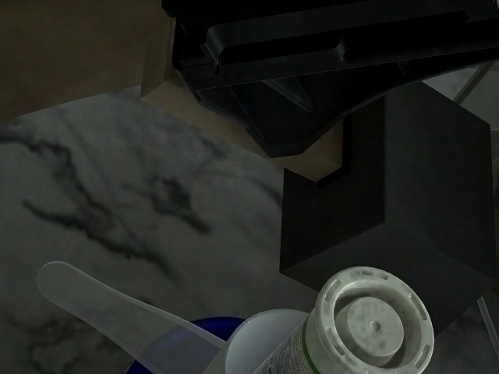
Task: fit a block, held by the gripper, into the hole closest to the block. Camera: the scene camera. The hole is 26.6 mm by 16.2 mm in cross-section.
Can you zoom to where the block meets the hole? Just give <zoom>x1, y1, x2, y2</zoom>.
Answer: <zoom>110, 0, 380, 270</zoom>
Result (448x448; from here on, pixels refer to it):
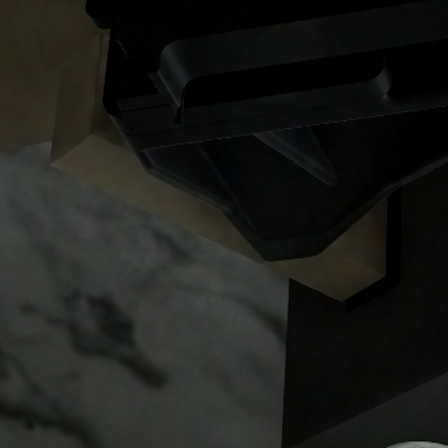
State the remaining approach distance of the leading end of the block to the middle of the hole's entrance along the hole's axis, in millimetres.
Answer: 1 mm
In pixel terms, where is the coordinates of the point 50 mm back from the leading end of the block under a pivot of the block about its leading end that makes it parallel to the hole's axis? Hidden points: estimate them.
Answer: x=187, y=139
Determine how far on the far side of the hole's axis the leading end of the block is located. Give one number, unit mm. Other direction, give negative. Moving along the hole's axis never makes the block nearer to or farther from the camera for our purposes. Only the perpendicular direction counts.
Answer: +2
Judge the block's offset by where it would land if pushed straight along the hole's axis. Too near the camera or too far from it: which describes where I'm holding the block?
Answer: Too far from it.
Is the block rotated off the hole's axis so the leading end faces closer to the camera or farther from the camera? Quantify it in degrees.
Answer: Closer, 2°
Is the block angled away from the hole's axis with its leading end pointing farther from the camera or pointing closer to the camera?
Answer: Closer
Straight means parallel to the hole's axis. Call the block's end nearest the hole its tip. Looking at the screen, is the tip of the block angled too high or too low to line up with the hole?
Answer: Too high
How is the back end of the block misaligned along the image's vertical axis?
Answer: Tilted down
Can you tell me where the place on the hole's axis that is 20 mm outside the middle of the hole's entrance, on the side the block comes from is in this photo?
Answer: x=304, y=208
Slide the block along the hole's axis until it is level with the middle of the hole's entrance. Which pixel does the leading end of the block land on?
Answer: x=370, y=243
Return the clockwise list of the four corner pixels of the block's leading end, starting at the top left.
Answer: x=344, y=206, x=389, y=178, x=386, y=276, x=341, y=303
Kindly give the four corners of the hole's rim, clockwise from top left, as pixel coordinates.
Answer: x=348, y=210, x=401, y=180, x=400, y=285, x=345, y=314
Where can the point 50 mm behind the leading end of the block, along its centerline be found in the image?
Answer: x=177, y=148
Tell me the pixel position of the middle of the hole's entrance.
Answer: x=373, y=247
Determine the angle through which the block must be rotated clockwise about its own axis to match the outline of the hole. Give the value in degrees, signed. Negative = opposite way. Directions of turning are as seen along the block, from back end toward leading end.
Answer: -1
